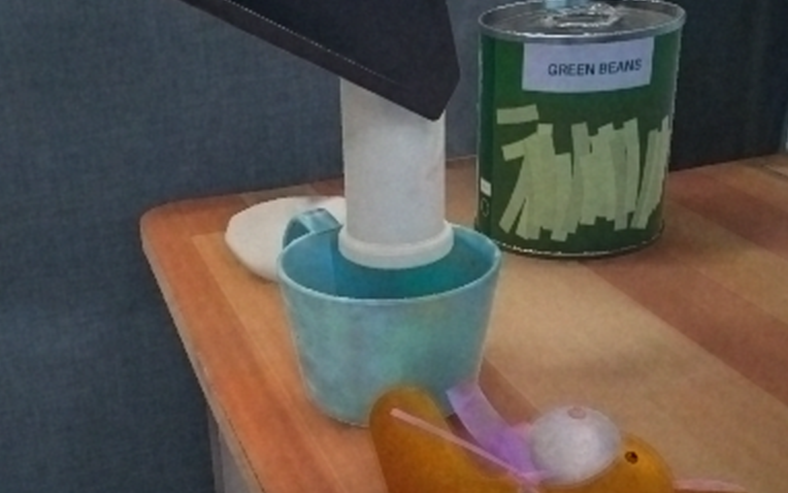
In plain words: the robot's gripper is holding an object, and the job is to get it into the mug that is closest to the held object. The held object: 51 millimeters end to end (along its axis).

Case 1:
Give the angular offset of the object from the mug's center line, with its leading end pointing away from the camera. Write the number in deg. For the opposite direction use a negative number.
+1
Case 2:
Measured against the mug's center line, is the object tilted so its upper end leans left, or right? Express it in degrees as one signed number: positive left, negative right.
0
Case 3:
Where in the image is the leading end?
[395, 247]
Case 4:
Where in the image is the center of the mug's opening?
[387, 256]
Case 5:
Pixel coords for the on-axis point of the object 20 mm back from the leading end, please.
[394, 174]
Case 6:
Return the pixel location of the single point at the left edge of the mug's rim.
[282, 259]
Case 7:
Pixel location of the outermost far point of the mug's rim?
[386, 219]
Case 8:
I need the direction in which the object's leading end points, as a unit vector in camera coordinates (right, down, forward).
[0.09, 0.87, 0.48]
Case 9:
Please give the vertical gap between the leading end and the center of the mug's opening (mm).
2.0
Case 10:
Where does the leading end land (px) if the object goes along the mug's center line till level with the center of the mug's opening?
[395, 254]
